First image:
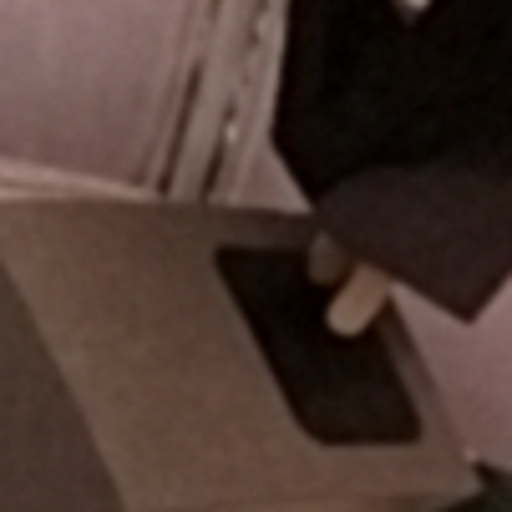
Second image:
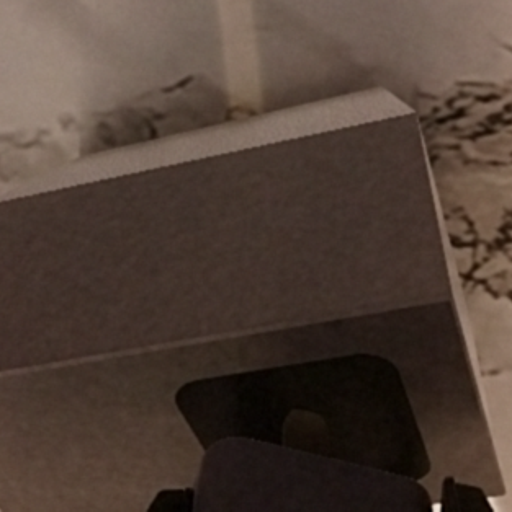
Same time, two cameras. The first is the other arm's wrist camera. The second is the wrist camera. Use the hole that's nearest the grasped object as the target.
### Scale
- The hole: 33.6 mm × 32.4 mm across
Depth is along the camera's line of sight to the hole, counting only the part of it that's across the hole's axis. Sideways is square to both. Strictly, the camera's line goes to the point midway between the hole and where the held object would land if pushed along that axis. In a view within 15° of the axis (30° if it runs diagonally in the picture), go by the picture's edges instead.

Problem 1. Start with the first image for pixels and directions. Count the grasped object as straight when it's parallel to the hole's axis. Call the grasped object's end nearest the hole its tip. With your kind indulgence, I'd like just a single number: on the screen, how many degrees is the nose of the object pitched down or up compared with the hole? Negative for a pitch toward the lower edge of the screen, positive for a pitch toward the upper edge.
-14°
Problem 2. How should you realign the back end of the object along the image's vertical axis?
Tilt it down
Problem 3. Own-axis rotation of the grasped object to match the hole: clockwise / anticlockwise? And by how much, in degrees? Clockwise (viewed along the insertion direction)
32 degrees anticlockwise
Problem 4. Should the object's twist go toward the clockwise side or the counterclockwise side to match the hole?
counterclockwise
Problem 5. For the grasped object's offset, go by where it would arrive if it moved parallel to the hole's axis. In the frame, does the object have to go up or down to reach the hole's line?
It has to go down in the frame.
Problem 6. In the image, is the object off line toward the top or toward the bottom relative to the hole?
Toward the top
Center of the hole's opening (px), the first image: (324, 343)
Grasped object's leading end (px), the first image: (325, 303)
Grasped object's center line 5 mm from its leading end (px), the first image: (341, 281)
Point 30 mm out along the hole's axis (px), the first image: (449, 259)
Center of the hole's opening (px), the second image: (307, 434)
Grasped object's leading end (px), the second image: (293, 451)
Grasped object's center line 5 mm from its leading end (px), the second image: (293, 479)
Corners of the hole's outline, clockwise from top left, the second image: (164, 385), (390, 348), (436, 479), (238, 505)
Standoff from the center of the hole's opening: 4.9 mm
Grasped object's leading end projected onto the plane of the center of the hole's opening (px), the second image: (293, 418)
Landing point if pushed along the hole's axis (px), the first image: (307, 316)
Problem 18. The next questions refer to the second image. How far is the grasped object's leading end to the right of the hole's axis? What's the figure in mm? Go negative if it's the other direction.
-2.0
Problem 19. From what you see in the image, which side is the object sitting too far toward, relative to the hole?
The left
